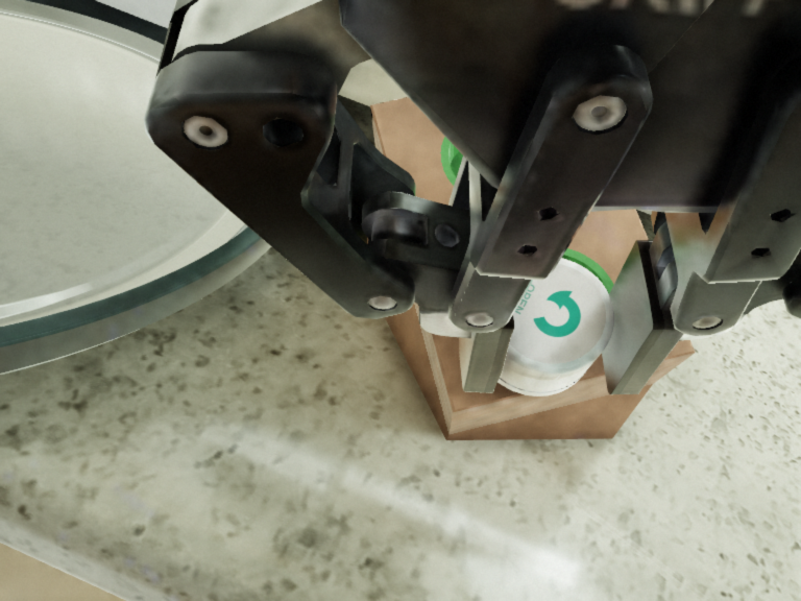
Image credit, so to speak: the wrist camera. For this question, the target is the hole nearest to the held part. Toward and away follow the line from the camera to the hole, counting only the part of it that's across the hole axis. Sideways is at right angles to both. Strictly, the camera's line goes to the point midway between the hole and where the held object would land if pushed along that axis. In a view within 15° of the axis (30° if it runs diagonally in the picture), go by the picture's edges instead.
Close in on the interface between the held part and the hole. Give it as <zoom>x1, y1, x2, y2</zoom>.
<zoom>360, 210, 660, 510</zoom>
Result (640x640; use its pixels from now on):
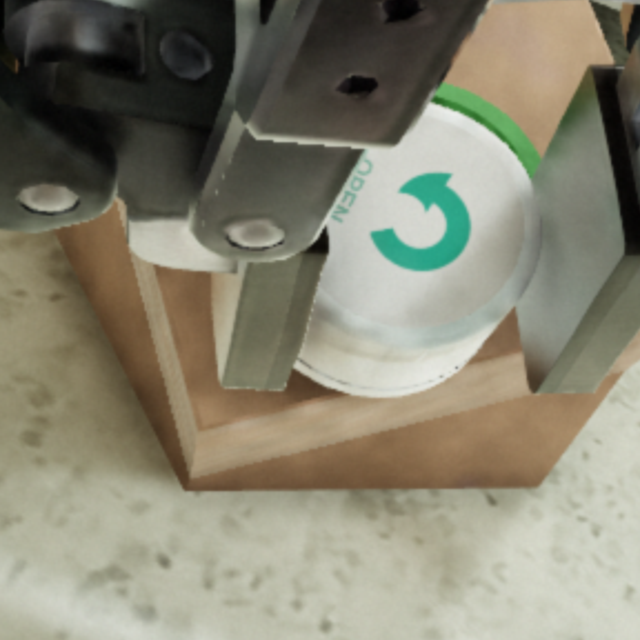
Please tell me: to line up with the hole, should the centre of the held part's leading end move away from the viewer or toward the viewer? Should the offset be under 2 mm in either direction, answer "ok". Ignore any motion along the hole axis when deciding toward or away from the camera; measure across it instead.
Away
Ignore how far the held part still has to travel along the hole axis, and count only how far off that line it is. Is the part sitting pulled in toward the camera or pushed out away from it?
Pulled in toward the camera, 14.5 mm.
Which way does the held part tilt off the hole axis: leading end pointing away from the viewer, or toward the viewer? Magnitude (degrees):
1 deg toward
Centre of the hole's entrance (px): [411, 200]
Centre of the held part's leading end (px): [370, 278]
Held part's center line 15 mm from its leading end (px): [392, 239]
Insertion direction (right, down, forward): [0.04, 0.35, 0.94]
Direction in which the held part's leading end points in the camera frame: [0.02, 0.36, 0.93]
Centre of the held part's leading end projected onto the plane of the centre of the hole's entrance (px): [363, 293]
